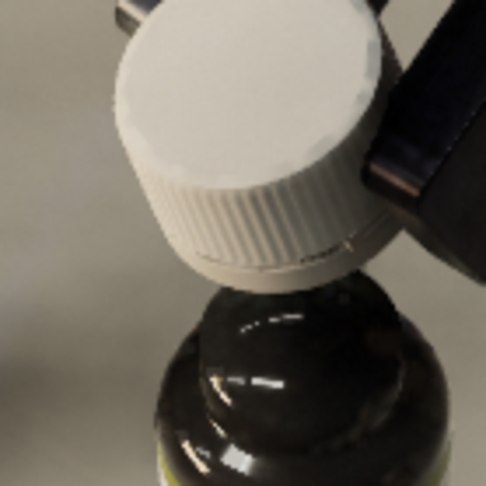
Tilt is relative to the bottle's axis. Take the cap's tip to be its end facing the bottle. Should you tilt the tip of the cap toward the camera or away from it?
toward
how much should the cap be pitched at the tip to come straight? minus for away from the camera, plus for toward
+3.8°
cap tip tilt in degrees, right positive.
12.7
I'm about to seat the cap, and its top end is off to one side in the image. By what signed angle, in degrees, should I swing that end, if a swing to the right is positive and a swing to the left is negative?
12.7°
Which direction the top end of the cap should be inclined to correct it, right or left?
It should be inclined to the right.
